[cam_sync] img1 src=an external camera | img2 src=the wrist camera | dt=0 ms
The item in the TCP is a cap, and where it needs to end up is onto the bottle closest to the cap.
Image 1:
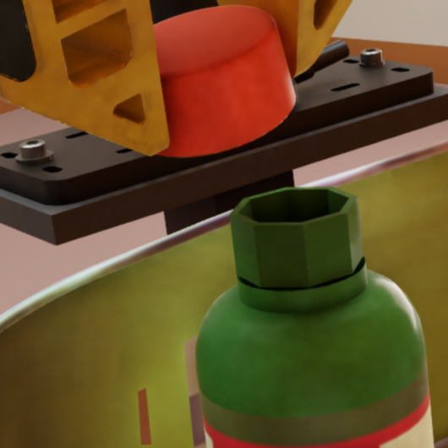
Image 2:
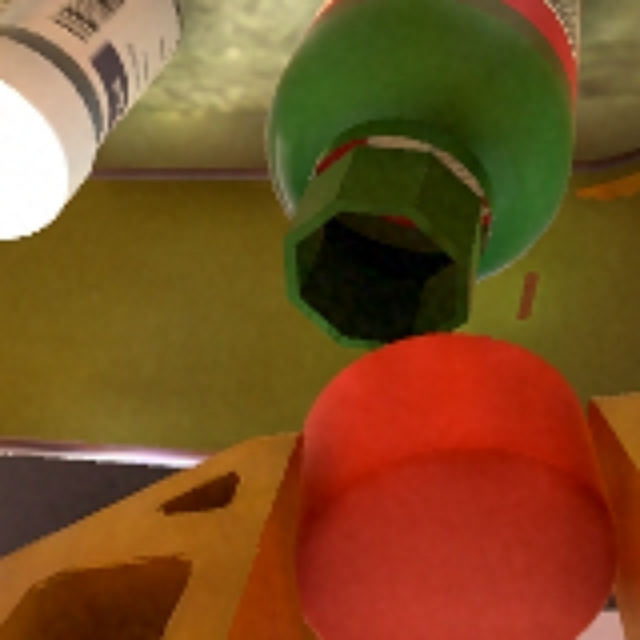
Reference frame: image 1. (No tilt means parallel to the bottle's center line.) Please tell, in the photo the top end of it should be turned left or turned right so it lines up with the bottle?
right

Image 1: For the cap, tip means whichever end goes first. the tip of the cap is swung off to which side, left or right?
right

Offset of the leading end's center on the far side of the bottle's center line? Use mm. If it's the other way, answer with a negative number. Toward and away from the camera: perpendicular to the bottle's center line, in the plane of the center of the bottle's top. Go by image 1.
-0.5

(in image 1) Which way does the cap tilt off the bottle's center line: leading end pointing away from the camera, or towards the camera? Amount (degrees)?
away, 11°

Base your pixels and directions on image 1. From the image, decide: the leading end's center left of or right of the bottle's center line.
left

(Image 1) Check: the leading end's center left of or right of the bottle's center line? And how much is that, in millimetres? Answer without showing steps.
left, 11.2 mm
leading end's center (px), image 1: (217,118)
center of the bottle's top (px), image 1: (294,204)
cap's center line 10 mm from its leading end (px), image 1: (200,64)
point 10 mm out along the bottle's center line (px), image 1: (288,148)
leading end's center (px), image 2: (444,446)
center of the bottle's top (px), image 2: (374,281)
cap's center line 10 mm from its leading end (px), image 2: (453,533)
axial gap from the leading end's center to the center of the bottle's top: 16.7 mm
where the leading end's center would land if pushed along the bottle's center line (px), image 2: (466,324)
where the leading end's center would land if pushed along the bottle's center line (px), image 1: (229,213)

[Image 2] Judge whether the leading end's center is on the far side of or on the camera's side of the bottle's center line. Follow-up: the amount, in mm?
far side, 2.9 mm

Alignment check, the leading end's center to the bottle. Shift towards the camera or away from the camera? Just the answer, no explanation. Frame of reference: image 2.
towards
